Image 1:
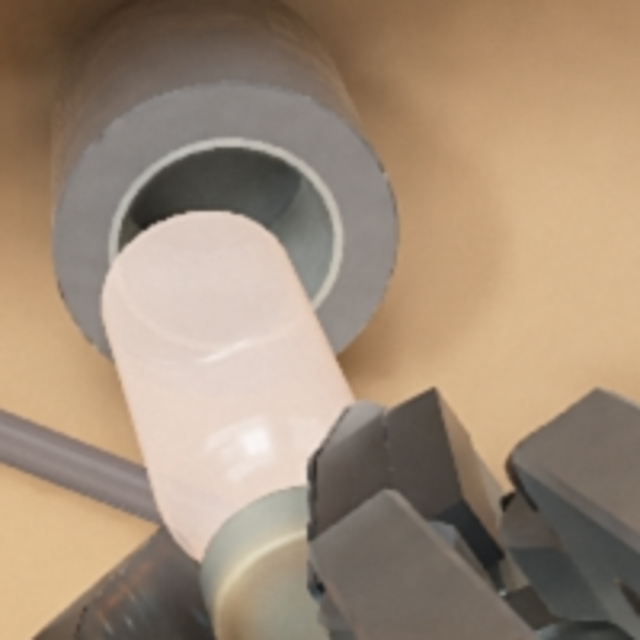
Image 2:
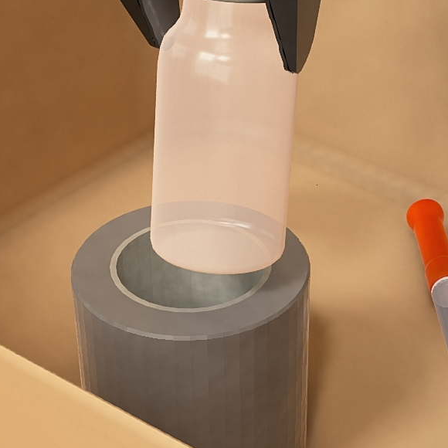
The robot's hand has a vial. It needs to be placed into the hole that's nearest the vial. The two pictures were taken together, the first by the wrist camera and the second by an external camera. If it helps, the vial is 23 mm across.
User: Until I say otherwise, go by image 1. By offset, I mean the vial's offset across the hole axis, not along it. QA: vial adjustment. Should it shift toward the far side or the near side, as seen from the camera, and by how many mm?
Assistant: Near side, 2.2 mm
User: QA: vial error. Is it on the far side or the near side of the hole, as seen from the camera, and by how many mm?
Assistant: Far side, 2.2 mm
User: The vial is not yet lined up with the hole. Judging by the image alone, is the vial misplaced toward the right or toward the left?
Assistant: Toward the left
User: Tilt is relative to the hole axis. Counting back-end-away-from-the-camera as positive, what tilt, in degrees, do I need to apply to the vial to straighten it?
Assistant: -11 degrees
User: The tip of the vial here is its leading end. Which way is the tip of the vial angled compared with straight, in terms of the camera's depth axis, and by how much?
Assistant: Toward the camera, 11°
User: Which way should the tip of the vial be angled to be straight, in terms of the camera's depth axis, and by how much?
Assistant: Away from the camera, 11°
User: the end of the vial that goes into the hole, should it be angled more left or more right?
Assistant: right
